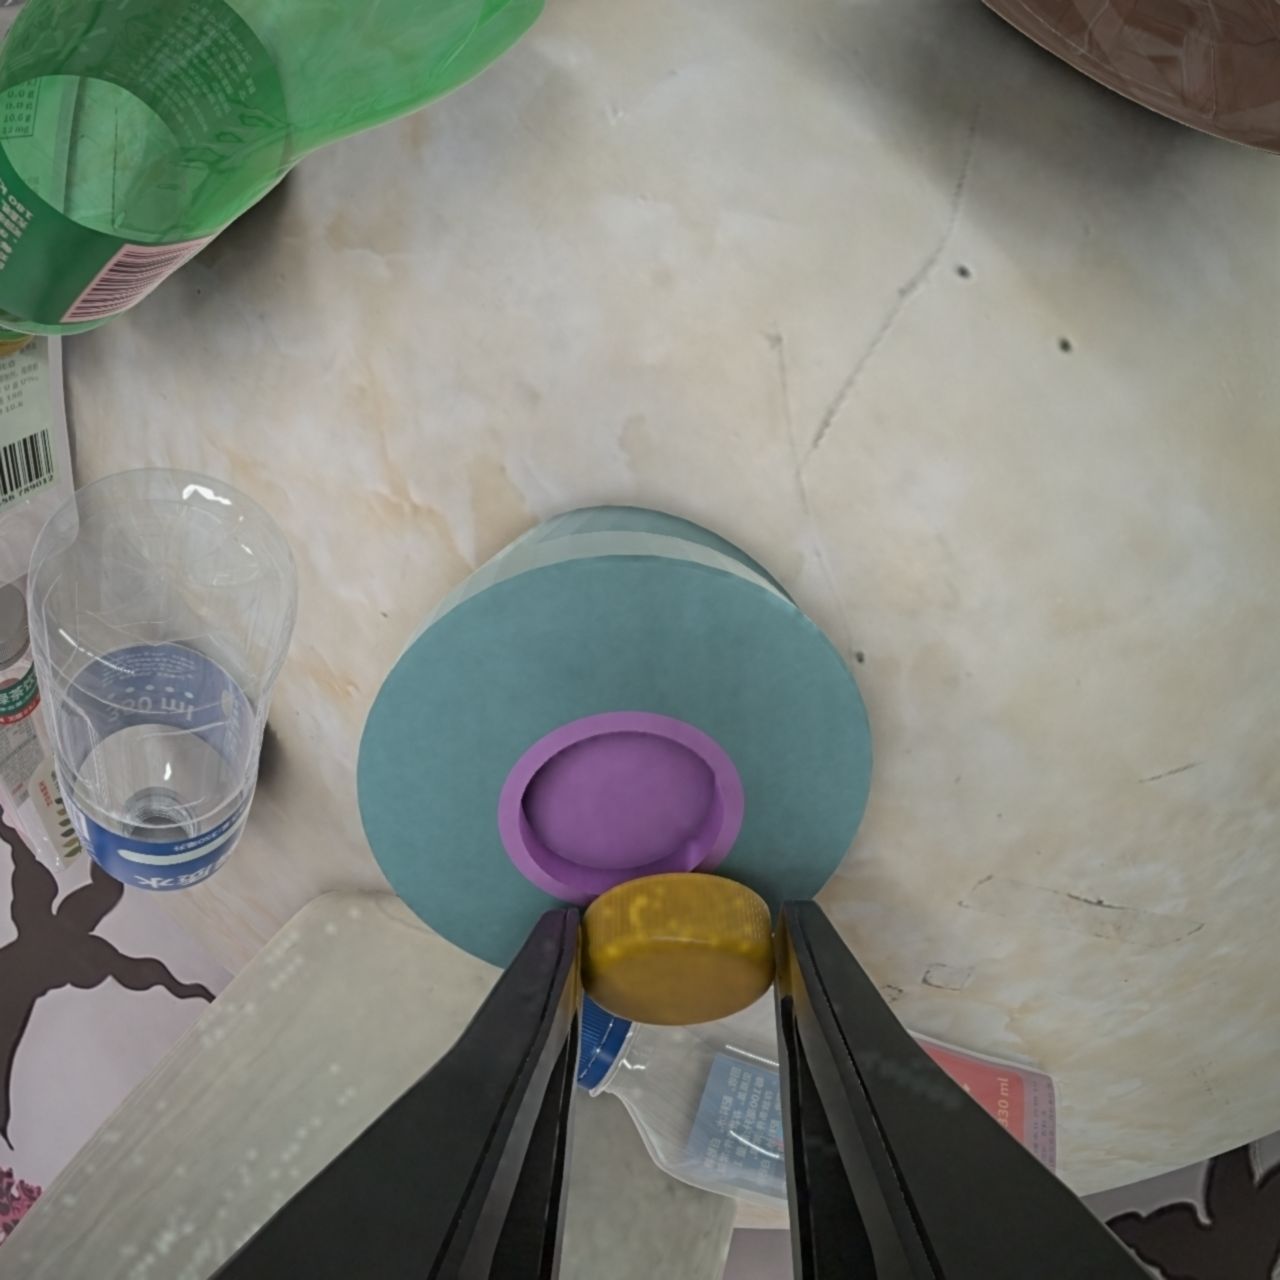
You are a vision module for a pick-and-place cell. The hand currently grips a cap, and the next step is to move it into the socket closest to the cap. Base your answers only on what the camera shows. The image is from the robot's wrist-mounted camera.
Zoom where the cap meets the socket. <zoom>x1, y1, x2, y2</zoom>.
<zoom>470, 670, 940, 1140</zoom>
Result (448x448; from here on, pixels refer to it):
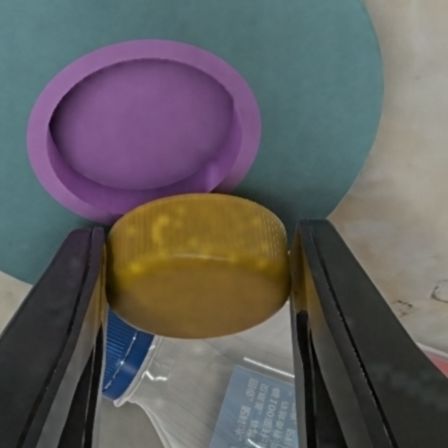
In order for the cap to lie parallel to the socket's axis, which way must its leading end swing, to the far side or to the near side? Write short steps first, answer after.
If it were straight, the cap would be seen about 47° from end-on
It's seen about 56° from end-on
Its rear end leans 56 - 47 = 9° to the far side, so its leading end points to the near side
Answer: Far side
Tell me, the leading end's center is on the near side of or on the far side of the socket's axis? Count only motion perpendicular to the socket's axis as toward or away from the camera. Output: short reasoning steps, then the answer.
Leading end at [196, 247], socket at [145, 144]
Gap along the axis ≈ 6.3 mm
Pushed straight in, it lands at [191, 221]
Its miss has a component of 84.6 px to the far side
Scale that way ≈ 4.49 px/mm
Offset = 84.6 / 4.49 = 18.8 mm
Answer: Far side
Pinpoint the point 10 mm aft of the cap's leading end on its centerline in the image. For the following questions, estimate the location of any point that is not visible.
[198, 298]
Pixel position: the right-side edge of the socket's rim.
[242, 125]
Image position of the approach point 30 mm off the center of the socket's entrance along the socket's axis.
[169, 291]
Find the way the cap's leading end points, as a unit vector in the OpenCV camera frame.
[0.00, -0.51, 0.86]
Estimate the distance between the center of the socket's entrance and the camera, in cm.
9.8 cm
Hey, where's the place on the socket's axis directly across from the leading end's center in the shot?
[149, 169]
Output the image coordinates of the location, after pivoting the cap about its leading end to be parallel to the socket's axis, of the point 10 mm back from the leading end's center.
[206, 291]
